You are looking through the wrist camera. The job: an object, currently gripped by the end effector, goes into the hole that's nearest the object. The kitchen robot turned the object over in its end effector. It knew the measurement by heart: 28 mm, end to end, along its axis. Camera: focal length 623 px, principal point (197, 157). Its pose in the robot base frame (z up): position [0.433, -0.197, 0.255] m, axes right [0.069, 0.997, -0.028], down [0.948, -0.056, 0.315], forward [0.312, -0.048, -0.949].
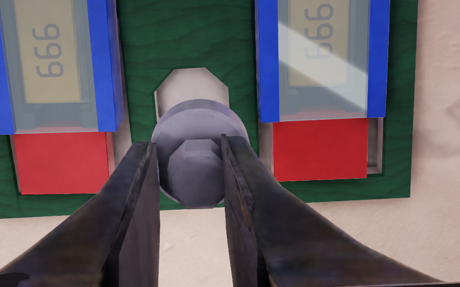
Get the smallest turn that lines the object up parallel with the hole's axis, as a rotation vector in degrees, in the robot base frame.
[1, 0, 0]
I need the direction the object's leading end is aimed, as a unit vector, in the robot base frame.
[0.00, -0.02, -1.00]
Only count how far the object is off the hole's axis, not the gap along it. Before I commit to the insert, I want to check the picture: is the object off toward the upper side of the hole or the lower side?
It's off toward the upper side in the picture.
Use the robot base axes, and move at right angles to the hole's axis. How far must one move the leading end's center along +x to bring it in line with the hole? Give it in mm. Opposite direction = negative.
8
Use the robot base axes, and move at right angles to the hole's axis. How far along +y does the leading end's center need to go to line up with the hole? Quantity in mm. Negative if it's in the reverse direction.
-6
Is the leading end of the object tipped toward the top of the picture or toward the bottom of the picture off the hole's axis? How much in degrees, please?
0°
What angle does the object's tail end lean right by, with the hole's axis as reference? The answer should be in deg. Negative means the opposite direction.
1
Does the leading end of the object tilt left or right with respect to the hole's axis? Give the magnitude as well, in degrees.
1° left
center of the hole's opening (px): (191, 105)
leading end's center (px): (200, 145)
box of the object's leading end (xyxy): [151, 98, 248, 191]
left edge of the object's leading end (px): (151, 145)
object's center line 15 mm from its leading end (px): (199, 163)
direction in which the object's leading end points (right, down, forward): [0.01, -0.31, 0.95]
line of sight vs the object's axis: 17°
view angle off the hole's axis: 14°
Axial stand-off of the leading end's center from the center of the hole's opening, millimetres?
Unclear when looking along the axis: about 73 to 98 mm. A look from the side would help.
